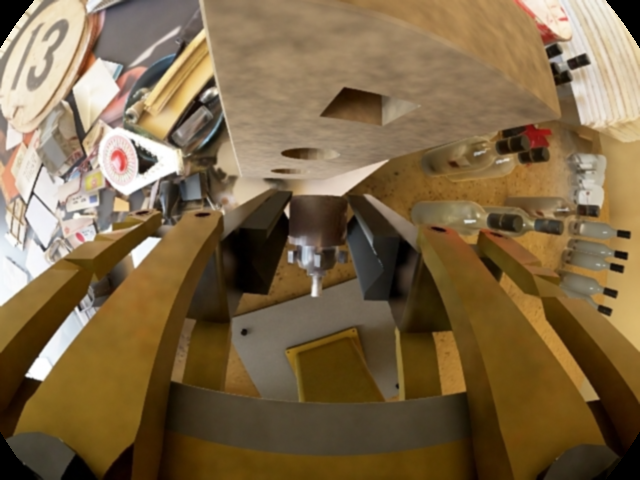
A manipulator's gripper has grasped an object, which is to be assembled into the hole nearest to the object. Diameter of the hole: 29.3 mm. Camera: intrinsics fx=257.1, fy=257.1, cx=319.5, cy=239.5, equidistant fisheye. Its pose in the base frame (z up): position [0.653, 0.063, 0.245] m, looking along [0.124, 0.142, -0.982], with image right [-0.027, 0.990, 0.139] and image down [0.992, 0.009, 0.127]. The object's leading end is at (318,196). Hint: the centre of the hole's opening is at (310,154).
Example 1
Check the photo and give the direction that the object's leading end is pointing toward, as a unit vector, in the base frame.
[-1.00, 0.00, -0.02]
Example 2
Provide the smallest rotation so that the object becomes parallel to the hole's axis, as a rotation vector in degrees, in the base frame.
[0, 1, 0]
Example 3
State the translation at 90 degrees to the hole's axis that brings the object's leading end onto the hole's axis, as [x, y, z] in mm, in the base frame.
[0.0, -4.8, -1.0]
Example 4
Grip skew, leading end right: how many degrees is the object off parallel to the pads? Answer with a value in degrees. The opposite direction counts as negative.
-2
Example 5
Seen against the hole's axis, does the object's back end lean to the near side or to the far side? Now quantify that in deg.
1 degree to the near side
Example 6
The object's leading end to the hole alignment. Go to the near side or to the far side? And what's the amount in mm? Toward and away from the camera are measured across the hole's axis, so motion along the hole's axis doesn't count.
Hard to tell from this view: probably between 9.0 mm to the near side and 2.0 mm to the far side. A closer look or another angle would help.
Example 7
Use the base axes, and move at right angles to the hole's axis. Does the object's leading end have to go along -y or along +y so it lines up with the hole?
-y
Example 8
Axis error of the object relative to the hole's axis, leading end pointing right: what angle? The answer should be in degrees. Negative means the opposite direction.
0
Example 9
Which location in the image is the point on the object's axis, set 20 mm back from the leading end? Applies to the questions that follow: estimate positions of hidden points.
(317,236)
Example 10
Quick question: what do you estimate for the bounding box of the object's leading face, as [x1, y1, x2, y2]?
[290, 194, 346, 198]
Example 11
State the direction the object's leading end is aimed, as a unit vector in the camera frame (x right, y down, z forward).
[0.02, -0.99, -0.10]
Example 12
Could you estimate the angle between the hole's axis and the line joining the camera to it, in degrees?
78
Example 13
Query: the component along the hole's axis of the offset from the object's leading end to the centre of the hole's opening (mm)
21.4
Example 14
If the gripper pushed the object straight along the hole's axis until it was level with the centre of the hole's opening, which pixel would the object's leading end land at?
(319,154)
